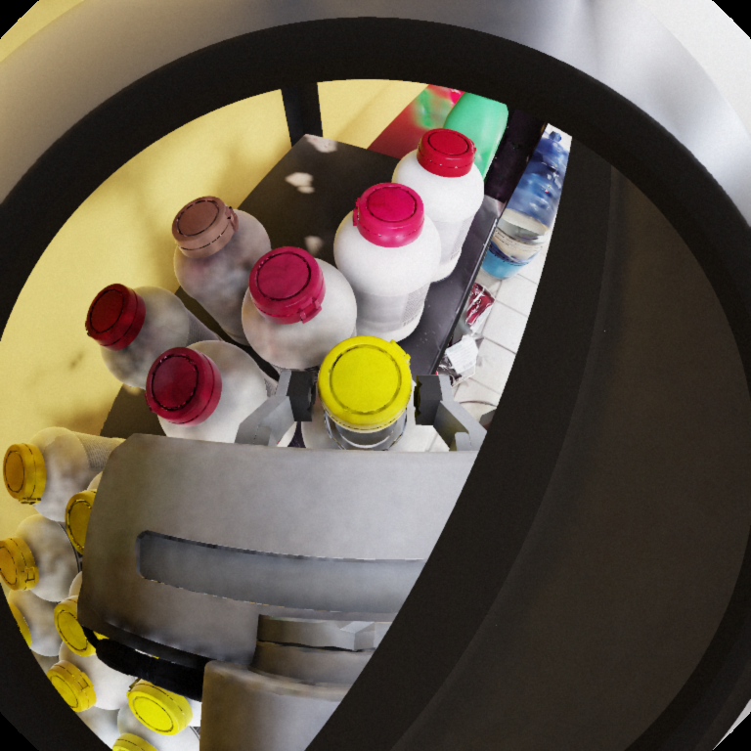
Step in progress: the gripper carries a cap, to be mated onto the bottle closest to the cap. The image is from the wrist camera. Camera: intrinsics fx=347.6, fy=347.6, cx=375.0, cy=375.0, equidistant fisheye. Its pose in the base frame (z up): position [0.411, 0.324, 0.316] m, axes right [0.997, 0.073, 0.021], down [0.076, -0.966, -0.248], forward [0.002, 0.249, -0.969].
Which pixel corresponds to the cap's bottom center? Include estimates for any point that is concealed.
(366, 385)
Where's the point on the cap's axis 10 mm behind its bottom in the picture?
(366, 380)
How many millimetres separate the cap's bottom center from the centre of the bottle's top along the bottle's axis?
Hard to tell when looking along the axis: about 0 to 7 mm. A look from the side would settle it.
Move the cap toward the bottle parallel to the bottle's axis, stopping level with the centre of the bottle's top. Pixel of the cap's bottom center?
(366, 386)
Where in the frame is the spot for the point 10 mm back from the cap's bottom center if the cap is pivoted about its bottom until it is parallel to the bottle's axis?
(366, 380)
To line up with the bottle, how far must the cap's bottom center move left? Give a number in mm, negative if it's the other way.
0
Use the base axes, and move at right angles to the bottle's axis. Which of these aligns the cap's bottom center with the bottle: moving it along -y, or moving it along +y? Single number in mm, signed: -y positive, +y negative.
+13
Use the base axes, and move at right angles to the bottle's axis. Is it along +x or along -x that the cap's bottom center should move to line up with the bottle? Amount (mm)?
1 mm +x
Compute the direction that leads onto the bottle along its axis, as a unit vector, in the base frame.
[0.00, 0.00, -1.00]
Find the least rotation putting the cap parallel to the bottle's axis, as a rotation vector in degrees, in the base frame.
[0, -1, 0]
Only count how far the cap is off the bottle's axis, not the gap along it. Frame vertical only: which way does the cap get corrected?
Toward the bottom
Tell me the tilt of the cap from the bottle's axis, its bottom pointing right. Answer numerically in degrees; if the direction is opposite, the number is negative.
-1
